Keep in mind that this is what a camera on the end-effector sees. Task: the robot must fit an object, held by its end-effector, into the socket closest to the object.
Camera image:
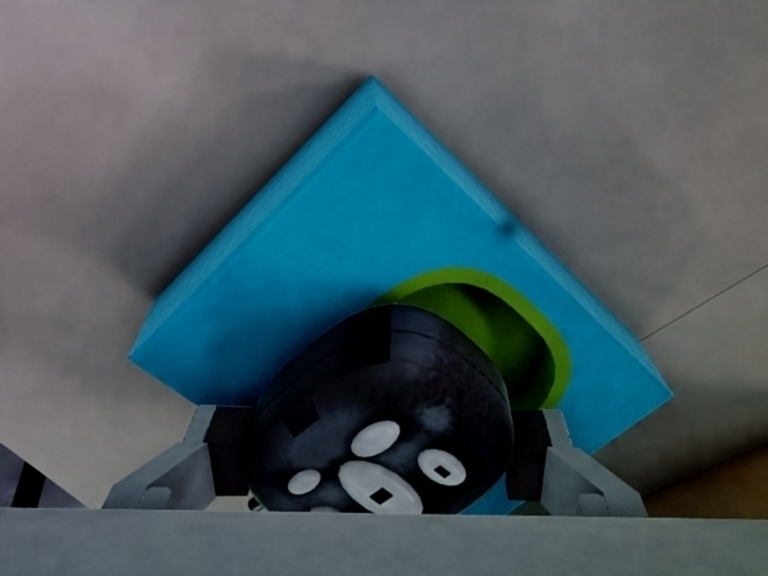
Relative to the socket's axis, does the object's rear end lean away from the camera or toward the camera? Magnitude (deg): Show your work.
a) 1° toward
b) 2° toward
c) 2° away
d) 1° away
Leading end at [379, 402]
30 mm back along its center line: [375, 486]
If it were straight, that would be at [383, 481]
The difference has a component of 3.6 px away from the camera
At about 3.16 px/mm, that's 3.6 / 3.16 = 1.1 mm
Its rear end leans asin(1.1 / 30) = 2° that way, so its leading end points toward the camera
Final answer: c
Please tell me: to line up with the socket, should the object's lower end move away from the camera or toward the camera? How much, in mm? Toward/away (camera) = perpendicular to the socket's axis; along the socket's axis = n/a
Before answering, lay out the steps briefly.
Leading end at [379, 402], socket at [428, 393]
Gap along the axis ≈ 4.4 mm
Pushed straight in, it lands at [378, 393]
Its miss has a component of 5.5 px toward the camera
Scale that way ≈ 2.9 px/mm
Offset = 5.5 / 2.9 = 1.9 mm
Final answer: away, 1.9 mm
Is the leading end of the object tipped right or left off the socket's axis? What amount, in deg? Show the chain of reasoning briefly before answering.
Leading end at [379, 402]
30 mm back along its center line: [375, 486]
If it were straight, that would be at [383, 481]
The difference has a component of 9.1 px left
At about 4.23 px/mm, that's 9.1 / 4.23 = 2.2 mm
Its rear end leans asin(2.2 / 30) = 4° that way, so its leading end points right
Final answer: right, 4°
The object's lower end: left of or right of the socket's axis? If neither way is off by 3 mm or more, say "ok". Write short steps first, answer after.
Leading end at [379, 402], socket at [428, 393]
Gap along the axis ≈ 4.4 mm
Pushed straight in, it lands at [378, 393]
Its miss has a component of 49.9 px left
Scale that way ≈ 3.6 px/mm
Offset = 49.9 / 3.6 = 13.9 mm
Final answer: left
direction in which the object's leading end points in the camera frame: [0.02, -0.52, 0.85]
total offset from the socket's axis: 14.0 mm
